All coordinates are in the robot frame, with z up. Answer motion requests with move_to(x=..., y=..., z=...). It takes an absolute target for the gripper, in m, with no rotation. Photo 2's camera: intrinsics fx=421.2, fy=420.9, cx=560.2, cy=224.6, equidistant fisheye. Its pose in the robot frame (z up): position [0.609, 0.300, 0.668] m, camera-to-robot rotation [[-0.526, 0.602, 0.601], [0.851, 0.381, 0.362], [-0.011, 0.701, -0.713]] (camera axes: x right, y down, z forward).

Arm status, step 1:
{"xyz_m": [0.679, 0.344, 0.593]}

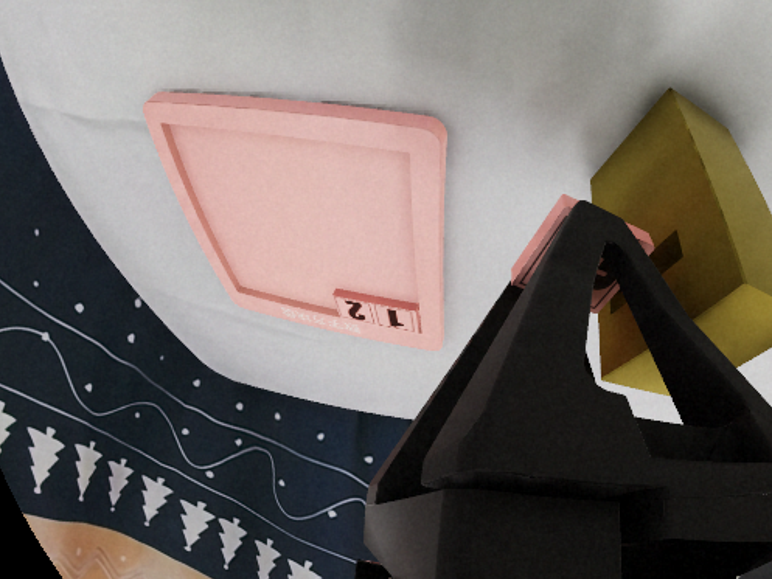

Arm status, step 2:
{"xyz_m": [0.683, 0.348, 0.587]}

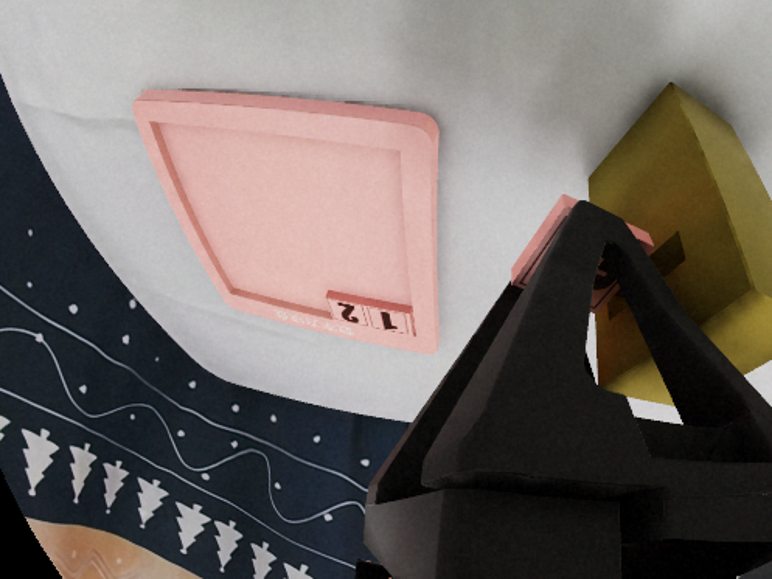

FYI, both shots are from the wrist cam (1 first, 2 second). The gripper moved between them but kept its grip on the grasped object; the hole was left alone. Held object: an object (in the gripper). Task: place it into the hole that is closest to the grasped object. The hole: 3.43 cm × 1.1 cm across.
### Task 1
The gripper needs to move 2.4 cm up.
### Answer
move_to(x=0.683, y=0.348, z=0.611)
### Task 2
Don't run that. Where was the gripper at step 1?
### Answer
[0.679, 0.344, 0.593]
